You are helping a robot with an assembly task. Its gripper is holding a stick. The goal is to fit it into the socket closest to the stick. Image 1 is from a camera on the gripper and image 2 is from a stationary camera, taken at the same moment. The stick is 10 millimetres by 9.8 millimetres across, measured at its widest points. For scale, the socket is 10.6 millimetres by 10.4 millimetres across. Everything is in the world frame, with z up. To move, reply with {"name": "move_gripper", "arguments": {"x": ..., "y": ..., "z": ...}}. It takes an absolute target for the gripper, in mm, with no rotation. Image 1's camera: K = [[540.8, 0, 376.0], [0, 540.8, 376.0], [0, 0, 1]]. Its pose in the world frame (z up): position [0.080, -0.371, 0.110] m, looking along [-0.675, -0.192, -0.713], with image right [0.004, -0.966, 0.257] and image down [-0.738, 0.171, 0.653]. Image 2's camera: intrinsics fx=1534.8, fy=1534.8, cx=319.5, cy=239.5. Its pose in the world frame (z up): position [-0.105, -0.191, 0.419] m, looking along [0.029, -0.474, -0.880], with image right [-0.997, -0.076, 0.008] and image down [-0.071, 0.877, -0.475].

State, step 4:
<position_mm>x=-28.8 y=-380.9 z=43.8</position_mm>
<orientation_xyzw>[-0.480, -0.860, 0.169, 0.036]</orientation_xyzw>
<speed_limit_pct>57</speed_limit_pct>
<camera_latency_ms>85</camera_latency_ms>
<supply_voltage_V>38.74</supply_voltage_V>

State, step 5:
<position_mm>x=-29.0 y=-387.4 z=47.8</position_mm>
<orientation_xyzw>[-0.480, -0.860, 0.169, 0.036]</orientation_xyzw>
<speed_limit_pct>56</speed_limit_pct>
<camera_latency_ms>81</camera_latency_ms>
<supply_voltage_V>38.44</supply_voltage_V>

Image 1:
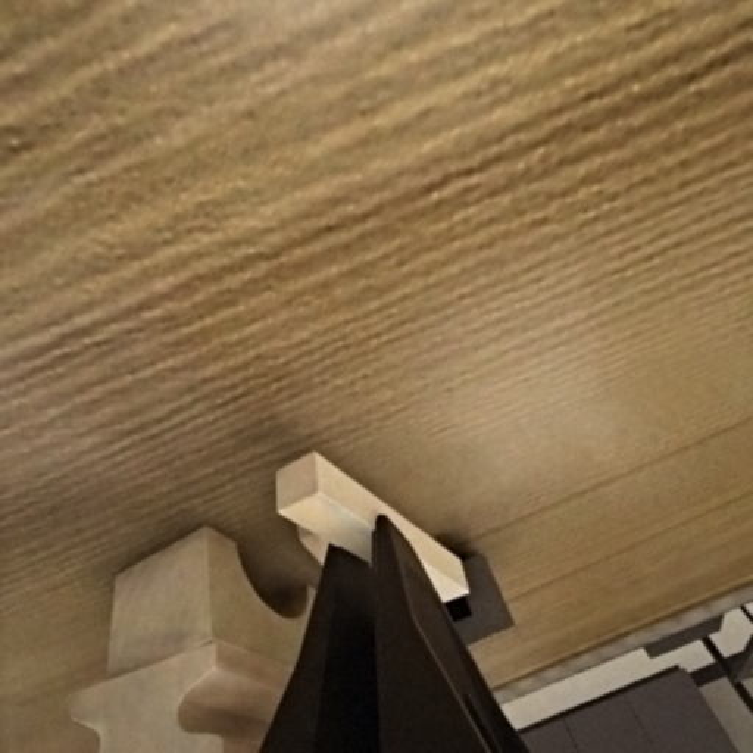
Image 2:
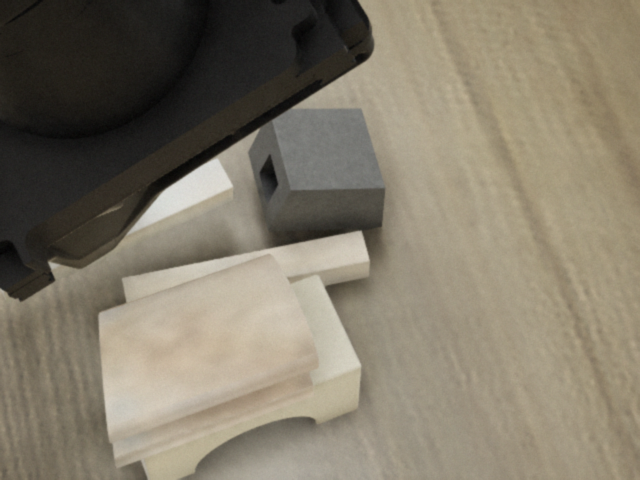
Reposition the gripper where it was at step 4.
{"name": "move_gripper", "arguments": {"x": -28.8, "y": -380.9, "z": 43.8}}
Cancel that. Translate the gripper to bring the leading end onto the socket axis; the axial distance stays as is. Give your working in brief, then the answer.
Now at x=-29.0 y=-387.4 z=47.8
Move by x=-2.4 y=2.6 z=4.3
x: -29.0 - 2.4 = -31.4
y: -387.4 + 2.6 = -384.8
z: 47.8 + 4.3 = 52.1
So: {"name": "move_gripper", "arguments": {"x": -31.4, "y": -384.8, "z": 52.1}}
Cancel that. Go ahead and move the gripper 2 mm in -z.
{"name": "move_gripper", "arguments": {"x": -29.0, "y": -387.4, "z": 45.8}}
